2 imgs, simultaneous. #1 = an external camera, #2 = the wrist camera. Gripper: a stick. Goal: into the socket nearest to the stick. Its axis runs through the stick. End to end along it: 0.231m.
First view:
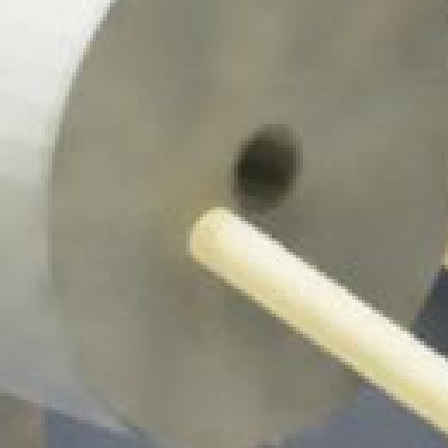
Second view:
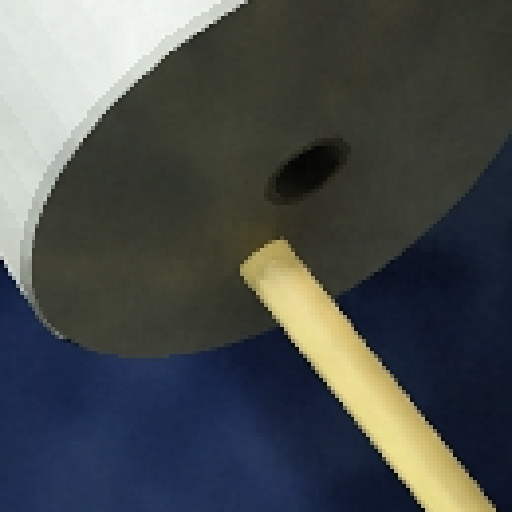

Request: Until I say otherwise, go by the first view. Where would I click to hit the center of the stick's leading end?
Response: (209, 233)
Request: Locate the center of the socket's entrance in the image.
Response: (266, 168)
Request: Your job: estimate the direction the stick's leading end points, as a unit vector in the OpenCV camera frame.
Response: [-0.64, -0.45, 0.63]
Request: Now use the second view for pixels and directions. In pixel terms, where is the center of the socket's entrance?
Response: (307, 171)
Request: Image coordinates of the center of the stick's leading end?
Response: (261, 255)
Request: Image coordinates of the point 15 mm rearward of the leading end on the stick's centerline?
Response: (394, 419)
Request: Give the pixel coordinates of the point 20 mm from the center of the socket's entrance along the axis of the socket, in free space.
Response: (468, 392)
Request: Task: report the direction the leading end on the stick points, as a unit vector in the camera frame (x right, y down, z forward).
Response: [-0.64, -0.77, 0.07]
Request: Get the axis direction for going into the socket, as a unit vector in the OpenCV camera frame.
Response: [-0.58, -0.74, 0.34]
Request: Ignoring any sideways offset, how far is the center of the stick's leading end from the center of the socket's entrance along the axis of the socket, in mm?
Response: 1 mm
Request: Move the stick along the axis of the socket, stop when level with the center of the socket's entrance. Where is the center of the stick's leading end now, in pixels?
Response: (251, 241)
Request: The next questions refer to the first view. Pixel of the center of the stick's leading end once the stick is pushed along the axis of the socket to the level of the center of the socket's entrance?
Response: (195, 228)
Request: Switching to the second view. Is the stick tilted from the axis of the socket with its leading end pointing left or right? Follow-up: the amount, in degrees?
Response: left, 4°
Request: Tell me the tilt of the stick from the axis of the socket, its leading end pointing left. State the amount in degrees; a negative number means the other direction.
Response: +4
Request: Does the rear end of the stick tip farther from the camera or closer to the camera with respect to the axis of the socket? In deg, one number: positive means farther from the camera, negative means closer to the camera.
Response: +15
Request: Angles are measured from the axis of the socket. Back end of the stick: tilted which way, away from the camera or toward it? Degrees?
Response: Away from the camera, 15°
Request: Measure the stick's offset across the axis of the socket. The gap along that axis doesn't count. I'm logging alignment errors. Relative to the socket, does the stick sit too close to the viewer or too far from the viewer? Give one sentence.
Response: It sits too far from the viewer.
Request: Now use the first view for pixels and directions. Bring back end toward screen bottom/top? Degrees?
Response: Toward screen top, 14°
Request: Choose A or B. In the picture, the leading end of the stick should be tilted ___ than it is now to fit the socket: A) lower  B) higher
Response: A
